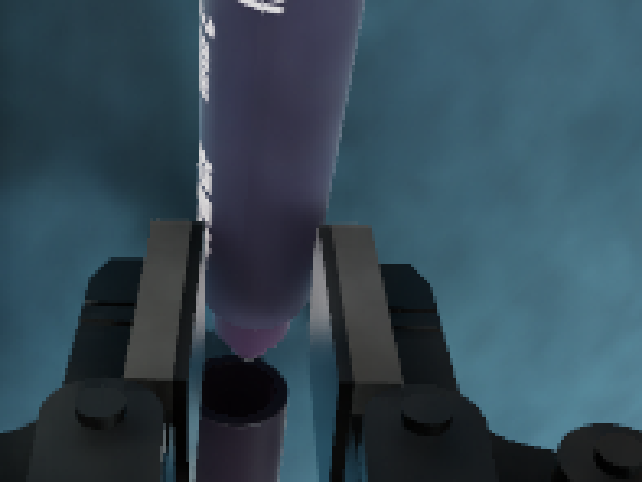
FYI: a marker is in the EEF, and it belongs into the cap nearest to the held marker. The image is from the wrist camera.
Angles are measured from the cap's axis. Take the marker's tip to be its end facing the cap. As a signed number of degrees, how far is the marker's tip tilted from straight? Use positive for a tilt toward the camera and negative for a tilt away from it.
-22°
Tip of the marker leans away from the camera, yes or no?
Yes
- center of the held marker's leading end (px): (247, 356)
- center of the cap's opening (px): (236, 388)
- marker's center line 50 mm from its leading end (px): (264, 181)
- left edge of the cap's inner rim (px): (198, 385)
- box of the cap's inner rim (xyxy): [198, 363, 273, 414]
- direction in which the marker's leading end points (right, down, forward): [-0.04, 0.45, 0.89]
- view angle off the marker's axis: 26°
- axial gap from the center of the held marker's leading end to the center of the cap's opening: 7.5 mm
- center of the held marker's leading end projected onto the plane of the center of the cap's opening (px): (245, 390)
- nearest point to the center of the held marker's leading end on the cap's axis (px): (238, 354)
